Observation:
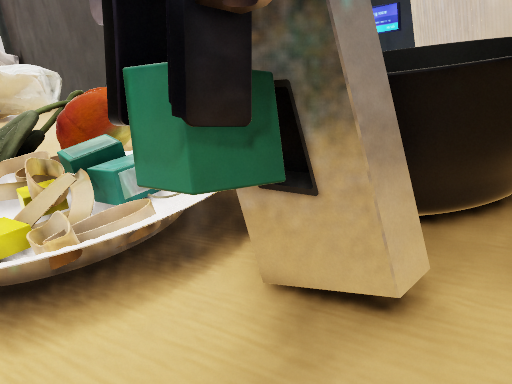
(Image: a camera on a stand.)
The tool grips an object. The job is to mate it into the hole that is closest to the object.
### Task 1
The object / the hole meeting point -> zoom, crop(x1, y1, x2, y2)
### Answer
crop(90, 0, 390, 300)
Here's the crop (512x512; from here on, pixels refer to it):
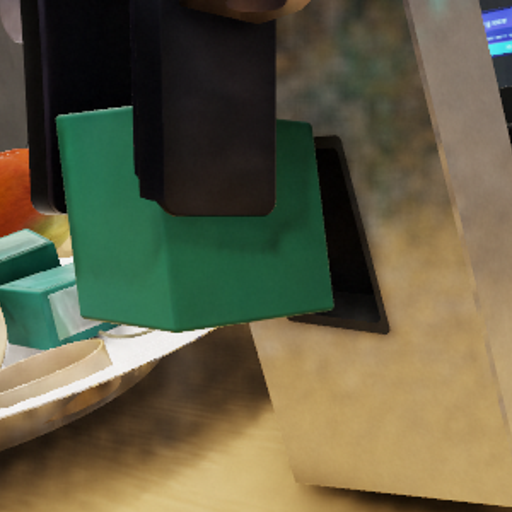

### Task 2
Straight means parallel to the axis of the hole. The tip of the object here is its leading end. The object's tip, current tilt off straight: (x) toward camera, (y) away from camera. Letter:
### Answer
y

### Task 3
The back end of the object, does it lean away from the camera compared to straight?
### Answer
No

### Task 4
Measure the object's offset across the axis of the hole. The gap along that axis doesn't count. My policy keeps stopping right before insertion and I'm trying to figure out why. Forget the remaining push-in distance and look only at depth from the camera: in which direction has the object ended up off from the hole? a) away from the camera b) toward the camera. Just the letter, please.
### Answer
b

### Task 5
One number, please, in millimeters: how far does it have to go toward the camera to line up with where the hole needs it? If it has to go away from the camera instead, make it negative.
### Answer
-3.5 mm

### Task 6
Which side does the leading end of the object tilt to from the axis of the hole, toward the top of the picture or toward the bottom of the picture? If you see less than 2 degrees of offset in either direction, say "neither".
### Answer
Down
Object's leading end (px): (275, 216)
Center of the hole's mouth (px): (311, 235)
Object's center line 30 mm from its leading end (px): (138, 211)
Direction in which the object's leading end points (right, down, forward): [0.65, -0.09, 0.76]
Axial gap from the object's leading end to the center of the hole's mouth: 10.7 mm
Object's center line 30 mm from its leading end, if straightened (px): (135, 260)
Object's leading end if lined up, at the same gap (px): (271, 249)
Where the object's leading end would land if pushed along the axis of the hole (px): (315, 203)
